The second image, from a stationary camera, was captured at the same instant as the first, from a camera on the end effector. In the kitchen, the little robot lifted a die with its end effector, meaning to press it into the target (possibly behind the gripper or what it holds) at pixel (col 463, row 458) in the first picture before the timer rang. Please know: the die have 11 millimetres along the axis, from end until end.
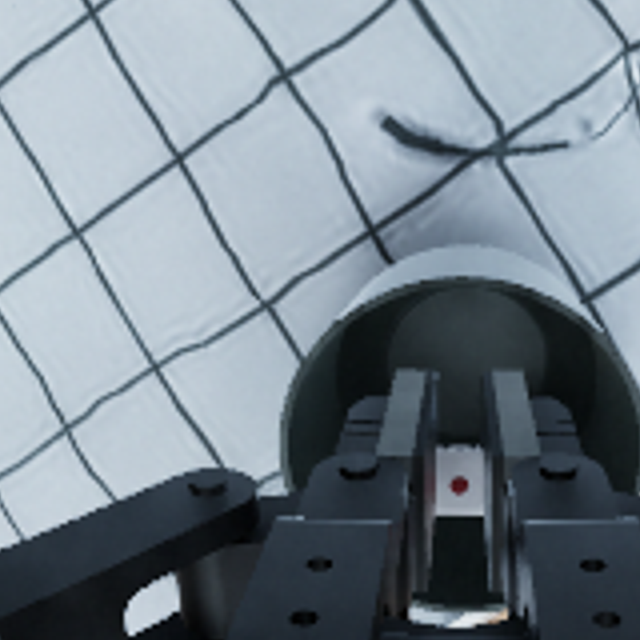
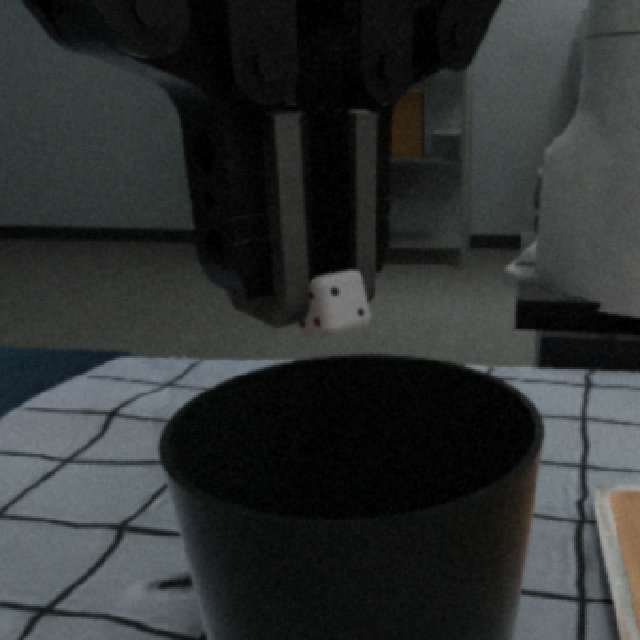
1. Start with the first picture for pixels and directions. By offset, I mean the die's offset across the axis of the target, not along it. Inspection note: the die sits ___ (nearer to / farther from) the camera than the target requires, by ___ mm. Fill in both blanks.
Nearer to, 4 mm
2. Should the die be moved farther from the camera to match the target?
Yes
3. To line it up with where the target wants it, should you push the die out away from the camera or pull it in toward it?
Push out
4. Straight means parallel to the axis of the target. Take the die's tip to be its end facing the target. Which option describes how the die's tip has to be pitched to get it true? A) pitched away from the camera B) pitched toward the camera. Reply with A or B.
B
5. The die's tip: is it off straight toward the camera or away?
Away, by 15°.
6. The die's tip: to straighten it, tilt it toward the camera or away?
Toward, by 15°.
